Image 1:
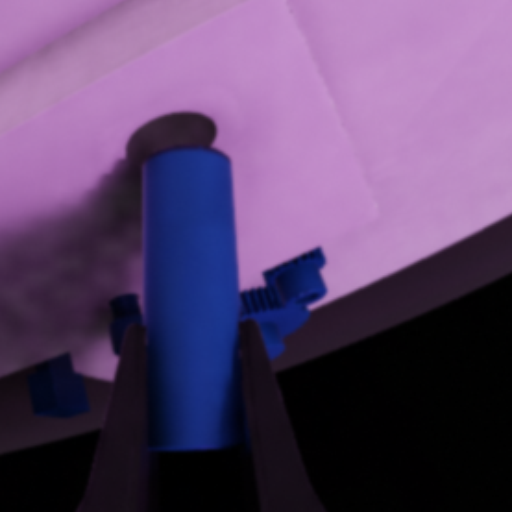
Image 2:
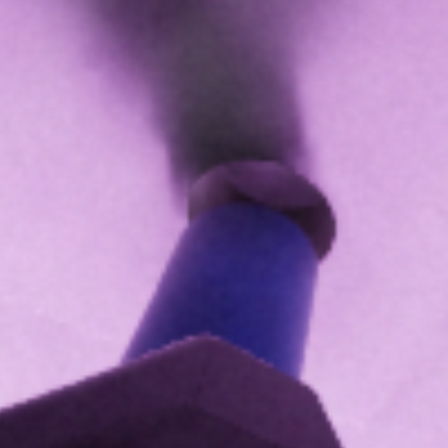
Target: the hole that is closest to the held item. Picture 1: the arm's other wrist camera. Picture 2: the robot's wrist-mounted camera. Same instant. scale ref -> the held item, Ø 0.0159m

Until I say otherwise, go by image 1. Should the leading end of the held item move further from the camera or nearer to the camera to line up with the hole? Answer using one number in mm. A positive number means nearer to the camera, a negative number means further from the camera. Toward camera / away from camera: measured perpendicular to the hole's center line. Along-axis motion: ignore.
0
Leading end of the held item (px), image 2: (246, 264)
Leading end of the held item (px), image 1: (187, 163)
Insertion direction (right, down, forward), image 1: [-0.28, -0.79, 0.55]
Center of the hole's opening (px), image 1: (172, 142)
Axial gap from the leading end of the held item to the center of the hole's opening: 6 mm
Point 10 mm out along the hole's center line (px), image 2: (241, 281)
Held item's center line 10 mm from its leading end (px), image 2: (232, 310)
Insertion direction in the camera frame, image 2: [0.25, -0.44, 0.86]
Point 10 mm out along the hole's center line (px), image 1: (186, 187)
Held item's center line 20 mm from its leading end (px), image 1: (190, 271)

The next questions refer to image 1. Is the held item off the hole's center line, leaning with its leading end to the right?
Yes

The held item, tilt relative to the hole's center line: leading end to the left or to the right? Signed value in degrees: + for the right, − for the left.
14
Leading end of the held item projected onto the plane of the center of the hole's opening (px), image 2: (256, 232)
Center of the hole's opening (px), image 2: (260, 222)

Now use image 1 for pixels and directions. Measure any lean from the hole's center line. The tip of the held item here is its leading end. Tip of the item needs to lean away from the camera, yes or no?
Yes
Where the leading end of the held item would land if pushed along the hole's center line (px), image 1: (179, 138)
